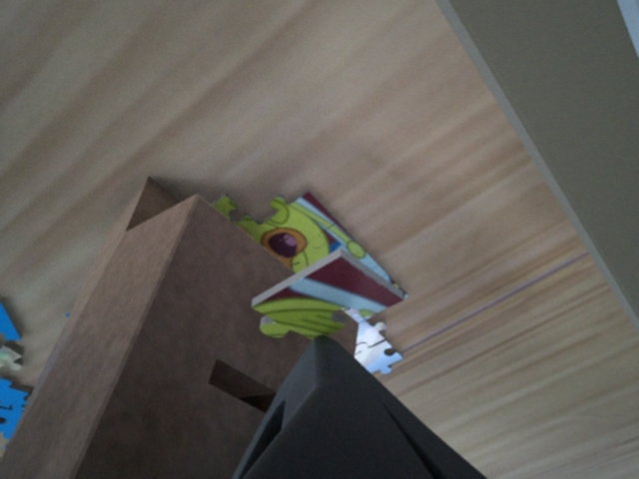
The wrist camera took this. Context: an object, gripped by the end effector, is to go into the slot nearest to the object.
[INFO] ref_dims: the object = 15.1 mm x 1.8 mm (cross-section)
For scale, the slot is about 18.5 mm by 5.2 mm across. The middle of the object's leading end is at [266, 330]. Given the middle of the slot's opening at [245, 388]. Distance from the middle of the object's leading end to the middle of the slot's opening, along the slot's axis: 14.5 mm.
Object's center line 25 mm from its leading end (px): [373, 275]
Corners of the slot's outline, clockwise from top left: [216, 358], [278, 393], [273, 417], [208, 383]
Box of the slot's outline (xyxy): [208, 358, 278, 417]
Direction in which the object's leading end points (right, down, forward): [-0.72, 0.44, 0.54]
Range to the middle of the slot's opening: 10.3 cm
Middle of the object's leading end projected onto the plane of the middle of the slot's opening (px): [215, 342]

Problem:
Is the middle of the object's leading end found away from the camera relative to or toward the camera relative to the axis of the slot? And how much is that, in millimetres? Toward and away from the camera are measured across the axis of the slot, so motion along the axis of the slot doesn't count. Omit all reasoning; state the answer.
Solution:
Toward, 6.3 mm

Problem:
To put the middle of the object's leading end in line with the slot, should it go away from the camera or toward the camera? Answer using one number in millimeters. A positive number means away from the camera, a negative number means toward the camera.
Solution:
+6.3

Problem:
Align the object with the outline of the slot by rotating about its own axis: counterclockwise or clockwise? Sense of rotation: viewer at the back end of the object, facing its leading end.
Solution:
Clockwise
